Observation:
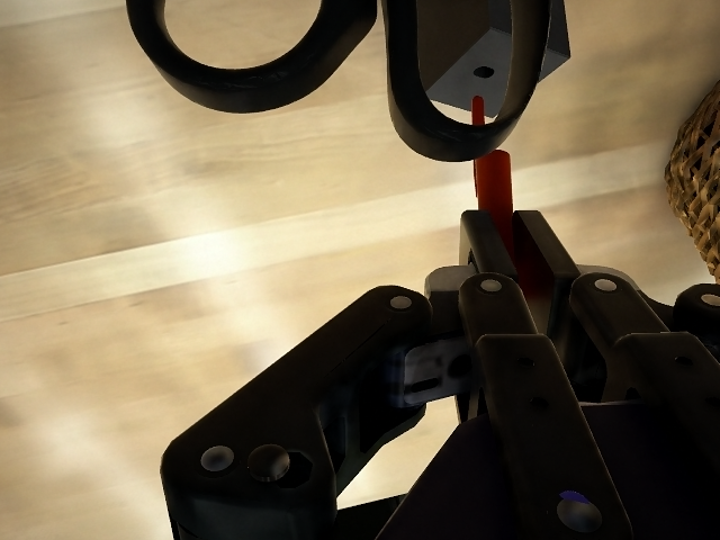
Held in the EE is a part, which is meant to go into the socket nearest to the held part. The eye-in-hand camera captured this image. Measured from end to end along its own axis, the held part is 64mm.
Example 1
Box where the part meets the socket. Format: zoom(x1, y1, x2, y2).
zoom(400, 10, 560, 170)
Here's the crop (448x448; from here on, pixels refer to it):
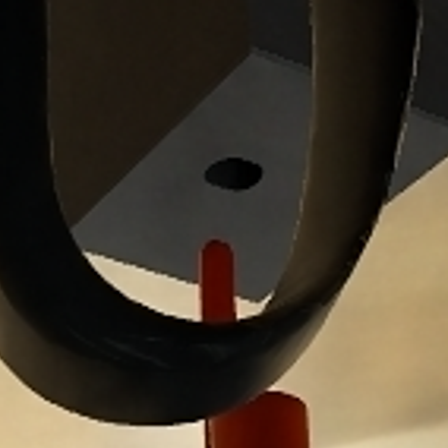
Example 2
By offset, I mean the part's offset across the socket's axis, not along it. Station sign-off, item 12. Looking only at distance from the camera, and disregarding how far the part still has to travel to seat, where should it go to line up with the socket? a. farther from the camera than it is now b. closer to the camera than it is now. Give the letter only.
b
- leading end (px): (216, 243)
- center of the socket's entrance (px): (234, 174)
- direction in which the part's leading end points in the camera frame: [0.02, -0.95, 0.33]
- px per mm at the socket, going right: 9.8
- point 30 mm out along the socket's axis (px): (253, 429)
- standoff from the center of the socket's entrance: 6 mm
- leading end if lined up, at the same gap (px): (238, 225)
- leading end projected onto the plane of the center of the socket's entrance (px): (212, 192)
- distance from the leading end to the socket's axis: 4 mm
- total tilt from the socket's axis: 1 deg
